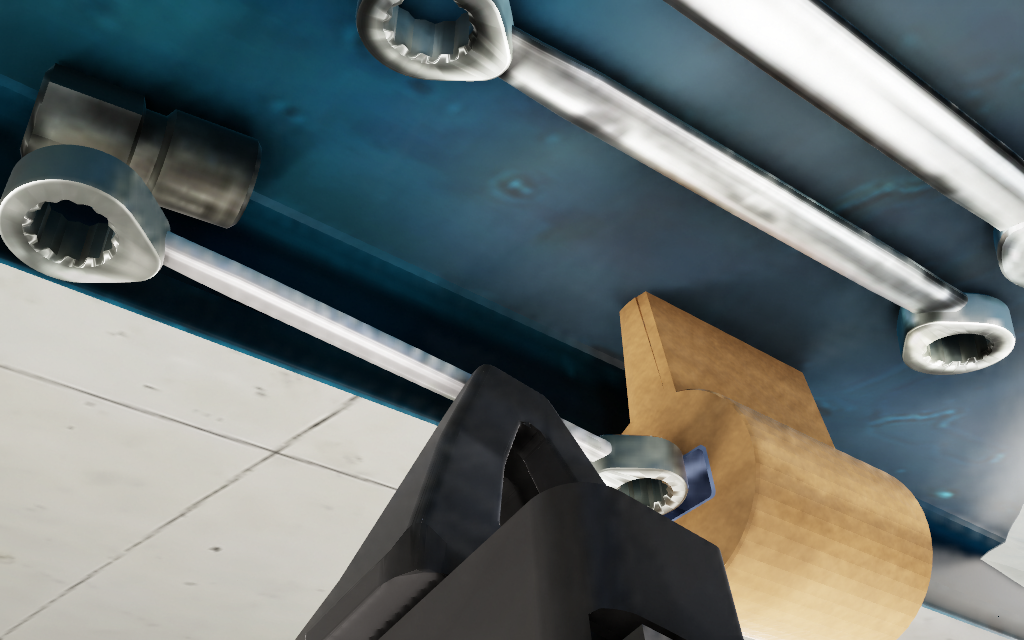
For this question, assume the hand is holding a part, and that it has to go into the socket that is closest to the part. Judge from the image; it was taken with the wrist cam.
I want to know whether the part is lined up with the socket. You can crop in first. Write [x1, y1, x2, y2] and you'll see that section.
[580, 370, 780, 570]
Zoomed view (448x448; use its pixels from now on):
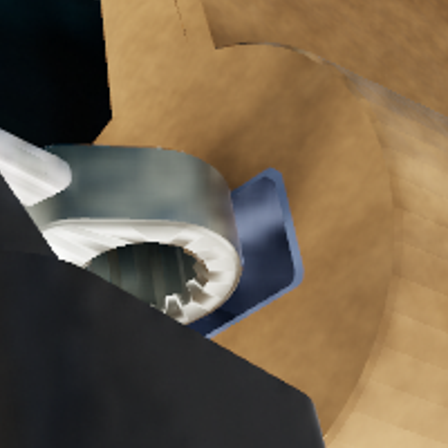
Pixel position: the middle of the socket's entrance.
(199, 277)
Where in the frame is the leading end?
(206, 275)
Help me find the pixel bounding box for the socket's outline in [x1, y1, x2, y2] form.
[110, 170, 297, 381]
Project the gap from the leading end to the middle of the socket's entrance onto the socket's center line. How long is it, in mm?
1.2 mm
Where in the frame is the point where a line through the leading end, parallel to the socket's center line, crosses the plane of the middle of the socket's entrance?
(216, 278)
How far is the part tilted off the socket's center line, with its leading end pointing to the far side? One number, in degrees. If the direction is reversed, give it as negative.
-3
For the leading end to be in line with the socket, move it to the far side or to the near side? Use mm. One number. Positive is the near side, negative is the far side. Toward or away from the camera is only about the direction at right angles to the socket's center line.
-2.0
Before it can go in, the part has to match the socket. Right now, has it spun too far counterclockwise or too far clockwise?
counterclockwise
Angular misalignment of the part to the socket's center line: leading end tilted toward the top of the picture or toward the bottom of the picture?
Down
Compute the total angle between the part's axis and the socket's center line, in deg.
4
